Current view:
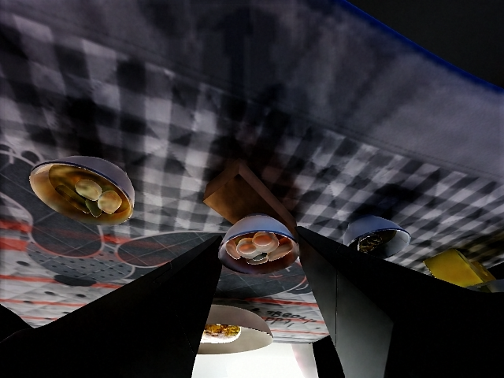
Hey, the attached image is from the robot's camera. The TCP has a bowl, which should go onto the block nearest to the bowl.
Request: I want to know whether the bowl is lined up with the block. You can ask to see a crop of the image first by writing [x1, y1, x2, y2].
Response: [170, 160, 330, 320]
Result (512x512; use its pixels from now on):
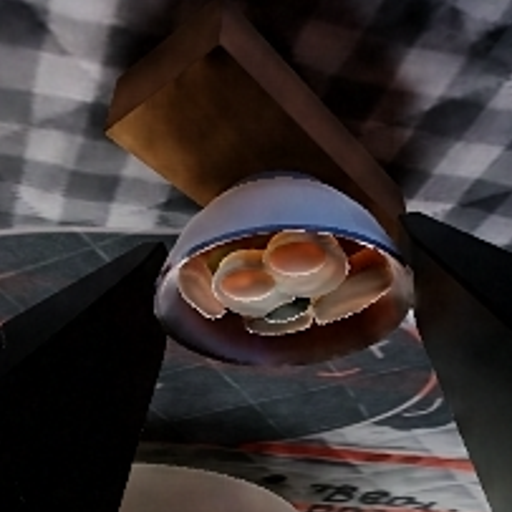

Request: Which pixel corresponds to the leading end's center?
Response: (277, 208)

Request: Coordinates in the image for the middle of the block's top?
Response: (276, 193)

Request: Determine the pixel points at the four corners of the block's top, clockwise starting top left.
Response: (91, 127), (221, 44), (425, 246), (312, 292)

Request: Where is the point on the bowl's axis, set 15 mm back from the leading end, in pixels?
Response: (282, 279)

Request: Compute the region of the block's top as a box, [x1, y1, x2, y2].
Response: [91, 44, 425, 292]

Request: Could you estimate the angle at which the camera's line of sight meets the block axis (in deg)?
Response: 51

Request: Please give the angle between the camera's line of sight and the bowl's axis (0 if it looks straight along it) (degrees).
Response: 52

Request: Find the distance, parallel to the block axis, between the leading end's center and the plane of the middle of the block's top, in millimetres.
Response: 1.2 mm

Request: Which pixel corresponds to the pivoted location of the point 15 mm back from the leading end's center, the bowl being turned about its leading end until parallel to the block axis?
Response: (280, 279)

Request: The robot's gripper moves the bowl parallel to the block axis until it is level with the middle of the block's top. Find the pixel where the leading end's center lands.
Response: (277, 203)

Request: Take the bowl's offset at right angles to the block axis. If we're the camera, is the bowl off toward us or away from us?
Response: away from us

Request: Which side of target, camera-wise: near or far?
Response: Far.

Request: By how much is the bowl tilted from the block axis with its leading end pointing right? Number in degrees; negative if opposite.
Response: -1

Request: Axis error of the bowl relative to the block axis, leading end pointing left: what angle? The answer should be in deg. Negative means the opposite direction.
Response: 1
